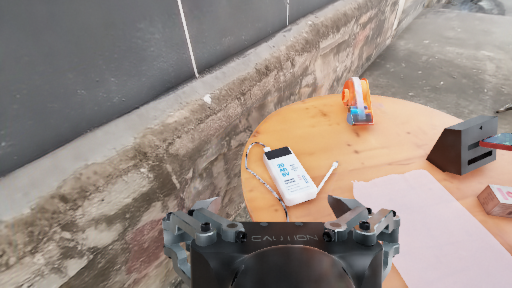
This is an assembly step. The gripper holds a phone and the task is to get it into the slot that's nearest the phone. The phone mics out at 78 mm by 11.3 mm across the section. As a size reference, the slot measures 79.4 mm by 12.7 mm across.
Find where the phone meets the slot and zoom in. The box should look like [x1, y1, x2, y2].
[410, 90, 510, 190]
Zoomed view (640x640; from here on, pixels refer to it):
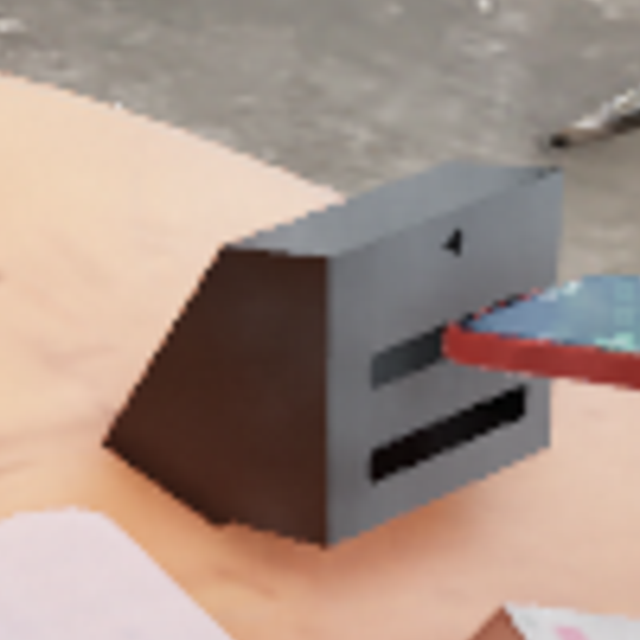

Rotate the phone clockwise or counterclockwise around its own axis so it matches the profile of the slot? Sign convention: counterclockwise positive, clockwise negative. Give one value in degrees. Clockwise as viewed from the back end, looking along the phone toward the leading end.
1

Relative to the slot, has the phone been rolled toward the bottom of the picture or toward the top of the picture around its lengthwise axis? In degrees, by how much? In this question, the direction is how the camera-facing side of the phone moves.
1° up

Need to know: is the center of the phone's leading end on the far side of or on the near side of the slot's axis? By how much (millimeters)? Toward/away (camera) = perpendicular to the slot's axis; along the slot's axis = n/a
Can't tell exactly from this view: probably between 10 mm to the near side and 4 mm to the far side. I'd look again from closer, or from another side.

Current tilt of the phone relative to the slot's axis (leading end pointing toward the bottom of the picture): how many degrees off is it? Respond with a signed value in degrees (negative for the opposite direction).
1

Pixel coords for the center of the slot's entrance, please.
(452, 339)

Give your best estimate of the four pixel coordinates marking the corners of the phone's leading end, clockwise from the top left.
(439, 325), (575, 274), (574, 304), (438, 356)

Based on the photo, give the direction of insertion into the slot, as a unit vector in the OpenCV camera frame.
[-0.31, -0.18, 0.93]

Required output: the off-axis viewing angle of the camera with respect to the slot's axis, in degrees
63

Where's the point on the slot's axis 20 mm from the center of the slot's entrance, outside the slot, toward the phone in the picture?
(528, 350)

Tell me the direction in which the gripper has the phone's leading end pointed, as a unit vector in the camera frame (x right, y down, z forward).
[-0.31, -0.17, 0.93]

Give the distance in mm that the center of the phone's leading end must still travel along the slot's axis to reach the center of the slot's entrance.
15 mm

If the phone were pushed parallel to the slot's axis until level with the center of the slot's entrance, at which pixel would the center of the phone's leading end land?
(453, 307)
